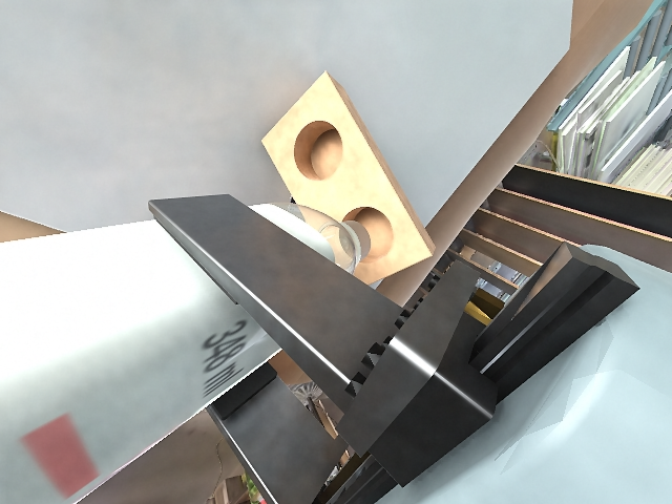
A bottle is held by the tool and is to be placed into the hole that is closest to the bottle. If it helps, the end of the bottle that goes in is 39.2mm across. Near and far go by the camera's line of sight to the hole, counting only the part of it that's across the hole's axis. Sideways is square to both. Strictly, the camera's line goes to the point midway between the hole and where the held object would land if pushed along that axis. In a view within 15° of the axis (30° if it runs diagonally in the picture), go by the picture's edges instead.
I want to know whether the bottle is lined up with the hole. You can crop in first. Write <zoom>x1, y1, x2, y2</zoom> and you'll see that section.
<zoom>140, 80, 450, 390</zoom>
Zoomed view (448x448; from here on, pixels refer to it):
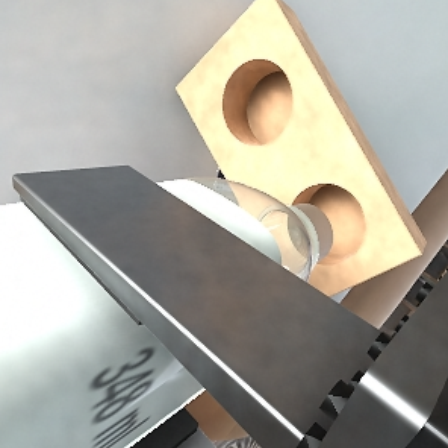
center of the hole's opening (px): (324, 225)
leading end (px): (306, 233)
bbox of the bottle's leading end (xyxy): [281, 203, 333, 262]
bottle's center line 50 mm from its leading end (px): (244, 259)
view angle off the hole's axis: 21 deg
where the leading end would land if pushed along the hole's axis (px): (310, 231)
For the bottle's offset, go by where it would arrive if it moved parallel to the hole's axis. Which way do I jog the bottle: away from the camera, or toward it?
toward
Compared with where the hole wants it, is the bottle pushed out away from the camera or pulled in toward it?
Pushed out
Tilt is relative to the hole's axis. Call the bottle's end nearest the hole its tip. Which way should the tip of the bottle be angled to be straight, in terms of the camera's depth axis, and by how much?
Away from the camera, 11°
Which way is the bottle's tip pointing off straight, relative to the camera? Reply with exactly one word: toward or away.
toward
